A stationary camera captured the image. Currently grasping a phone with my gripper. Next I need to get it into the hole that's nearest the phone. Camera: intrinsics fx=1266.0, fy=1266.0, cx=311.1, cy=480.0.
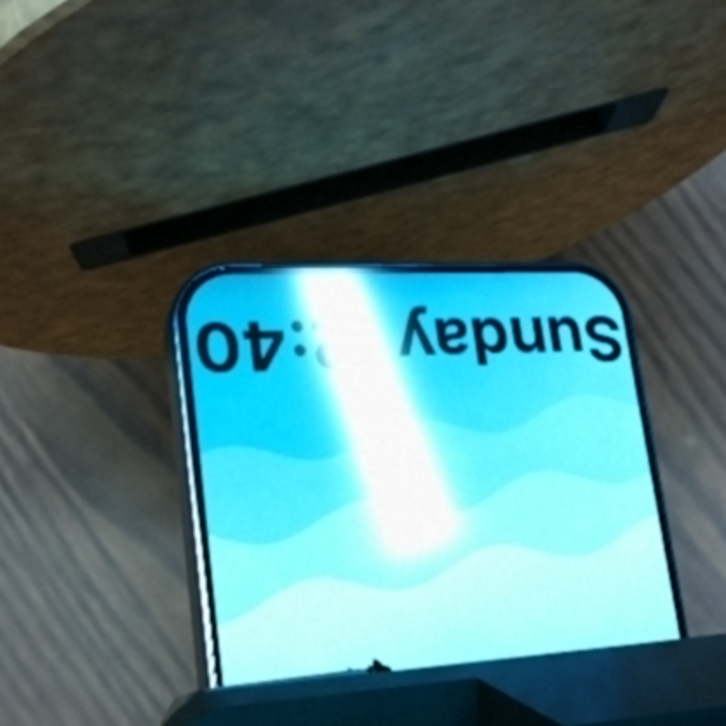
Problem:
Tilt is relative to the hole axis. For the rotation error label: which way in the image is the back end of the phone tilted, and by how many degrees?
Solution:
Left, 8°
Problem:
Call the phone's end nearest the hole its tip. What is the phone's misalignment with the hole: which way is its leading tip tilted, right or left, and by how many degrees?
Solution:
Right, 8 degrees
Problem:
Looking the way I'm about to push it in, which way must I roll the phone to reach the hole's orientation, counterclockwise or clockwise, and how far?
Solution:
Counterclockwise, 17°.
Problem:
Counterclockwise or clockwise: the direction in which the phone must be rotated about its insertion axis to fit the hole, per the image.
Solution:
counterclockwise
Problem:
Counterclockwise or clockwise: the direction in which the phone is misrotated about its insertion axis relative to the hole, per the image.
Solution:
clockwise
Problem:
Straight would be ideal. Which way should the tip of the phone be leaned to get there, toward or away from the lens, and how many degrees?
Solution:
Toward the lens, 2°
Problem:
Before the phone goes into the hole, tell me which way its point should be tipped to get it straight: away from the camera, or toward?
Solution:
Toward
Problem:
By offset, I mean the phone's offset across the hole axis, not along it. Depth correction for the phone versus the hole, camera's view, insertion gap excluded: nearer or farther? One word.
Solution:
nearer
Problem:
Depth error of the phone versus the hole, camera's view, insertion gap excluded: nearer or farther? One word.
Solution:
farther
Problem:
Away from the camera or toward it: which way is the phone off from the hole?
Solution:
away
